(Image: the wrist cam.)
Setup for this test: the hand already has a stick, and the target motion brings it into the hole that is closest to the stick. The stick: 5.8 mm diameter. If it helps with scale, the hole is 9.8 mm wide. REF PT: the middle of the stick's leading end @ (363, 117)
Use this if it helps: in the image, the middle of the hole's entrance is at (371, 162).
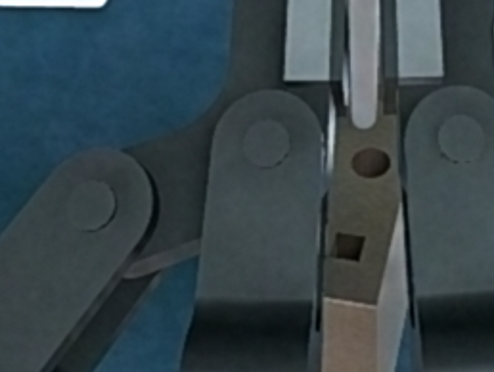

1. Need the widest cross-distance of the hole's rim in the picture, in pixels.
40 px

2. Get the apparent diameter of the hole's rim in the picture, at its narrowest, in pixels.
30 px

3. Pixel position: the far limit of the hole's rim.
(370, 148)

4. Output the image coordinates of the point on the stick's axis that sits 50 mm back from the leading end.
(363, 40)

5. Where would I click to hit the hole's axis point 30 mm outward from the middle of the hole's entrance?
(370, 68)

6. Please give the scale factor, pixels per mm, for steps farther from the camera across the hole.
3.1

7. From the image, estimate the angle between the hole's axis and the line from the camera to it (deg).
44°

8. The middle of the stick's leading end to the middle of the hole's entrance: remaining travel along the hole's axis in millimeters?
13 mm

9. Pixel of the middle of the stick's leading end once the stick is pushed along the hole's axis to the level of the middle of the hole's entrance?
(364, 158)

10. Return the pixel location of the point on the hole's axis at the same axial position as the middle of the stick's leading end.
(370, 122)

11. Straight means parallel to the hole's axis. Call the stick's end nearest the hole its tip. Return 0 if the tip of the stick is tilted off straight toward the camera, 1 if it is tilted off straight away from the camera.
1

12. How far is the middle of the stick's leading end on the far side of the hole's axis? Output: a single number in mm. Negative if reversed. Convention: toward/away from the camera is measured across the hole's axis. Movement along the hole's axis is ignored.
+2

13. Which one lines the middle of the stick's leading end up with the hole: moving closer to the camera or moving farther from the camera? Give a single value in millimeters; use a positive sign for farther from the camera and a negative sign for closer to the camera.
-2

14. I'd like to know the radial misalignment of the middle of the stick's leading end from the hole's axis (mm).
2 mm
